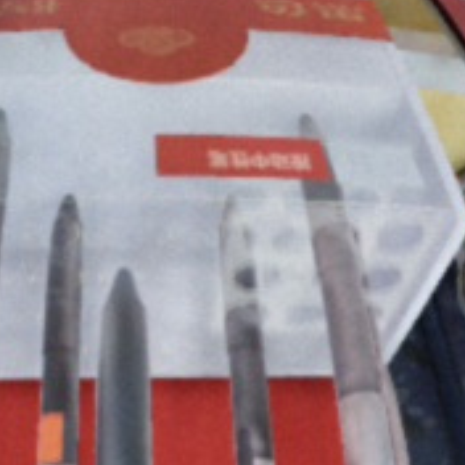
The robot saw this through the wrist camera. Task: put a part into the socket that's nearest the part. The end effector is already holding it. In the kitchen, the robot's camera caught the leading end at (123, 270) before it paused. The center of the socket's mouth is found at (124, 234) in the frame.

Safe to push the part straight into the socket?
Not yet. Tilt the part's back end 7° away from the viewer, pivoting on its leading end. Shift the part 2.5 mm toward the viewer. Then guide it straight in.

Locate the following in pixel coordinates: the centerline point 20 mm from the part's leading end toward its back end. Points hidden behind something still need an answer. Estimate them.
(123, 336)

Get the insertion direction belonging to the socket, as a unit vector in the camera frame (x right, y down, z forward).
[-0.03, -0.87, 0.49]

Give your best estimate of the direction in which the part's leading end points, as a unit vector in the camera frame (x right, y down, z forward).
[-0.01, -0.80, 0.59]

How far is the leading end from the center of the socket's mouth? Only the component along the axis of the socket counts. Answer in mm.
9.1 mm

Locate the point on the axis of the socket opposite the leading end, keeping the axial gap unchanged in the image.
(124, 263)

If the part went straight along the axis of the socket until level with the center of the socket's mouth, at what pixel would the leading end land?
(123, 241)
